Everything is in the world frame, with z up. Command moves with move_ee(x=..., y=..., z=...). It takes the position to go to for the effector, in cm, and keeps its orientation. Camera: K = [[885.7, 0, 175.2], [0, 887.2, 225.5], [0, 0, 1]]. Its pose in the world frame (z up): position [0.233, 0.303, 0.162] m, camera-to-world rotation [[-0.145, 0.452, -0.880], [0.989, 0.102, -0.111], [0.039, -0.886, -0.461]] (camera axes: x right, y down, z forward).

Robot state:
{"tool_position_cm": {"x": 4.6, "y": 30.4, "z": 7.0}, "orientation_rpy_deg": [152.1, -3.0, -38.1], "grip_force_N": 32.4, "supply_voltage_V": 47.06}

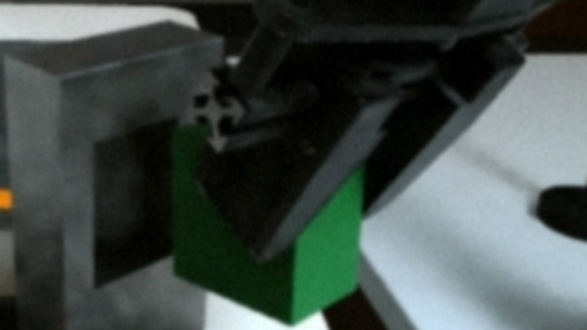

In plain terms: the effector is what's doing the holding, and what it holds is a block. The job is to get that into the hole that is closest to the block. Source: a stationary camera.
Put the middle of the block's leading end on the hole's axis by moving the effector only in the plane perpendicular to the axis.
move_ee(x=5.1, y=30.0, z=6.1)
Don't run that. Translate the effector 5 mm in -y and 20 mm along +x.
move_ee(x=6.6, y=29.9, z=7.0)
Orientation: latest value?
[152.1, -3.0, -38.1]
